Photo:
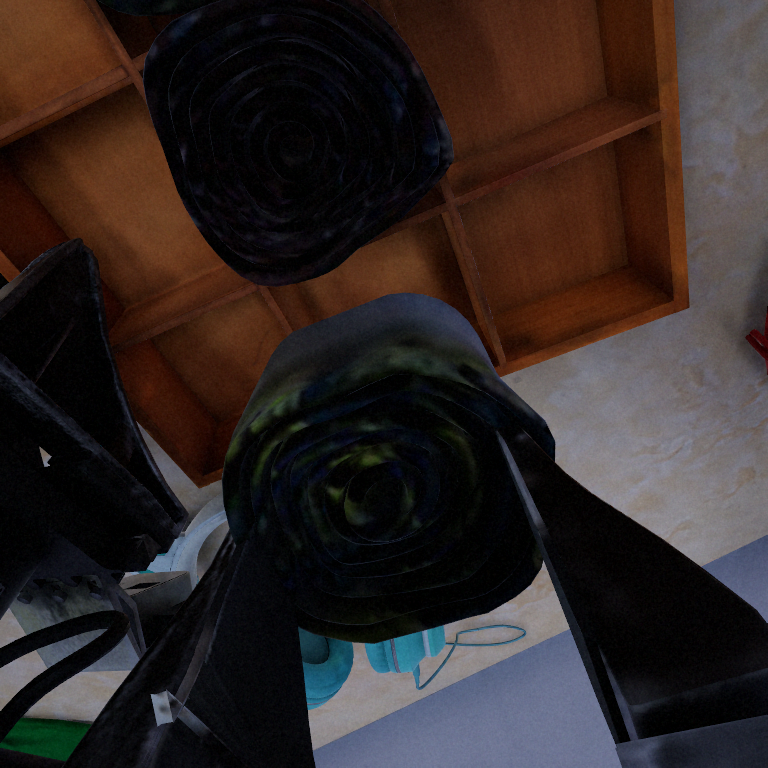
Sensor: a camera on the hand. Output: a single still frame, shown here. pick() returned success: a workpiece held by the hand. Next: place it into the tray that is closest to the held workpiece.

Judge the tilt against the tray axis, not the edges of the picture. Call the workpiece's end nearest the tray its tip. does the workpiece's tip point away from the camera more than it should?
yes
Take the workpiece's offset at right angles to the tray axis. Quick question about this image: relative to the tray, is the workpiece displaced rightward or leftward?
It's displaced leftward.
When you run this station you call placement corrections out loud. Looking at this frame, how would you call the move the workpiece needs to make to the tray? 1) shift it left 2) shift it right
2
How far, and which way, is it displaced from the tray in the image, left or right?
7.0 mm left
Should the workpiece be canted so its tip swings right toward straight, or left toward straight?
Left
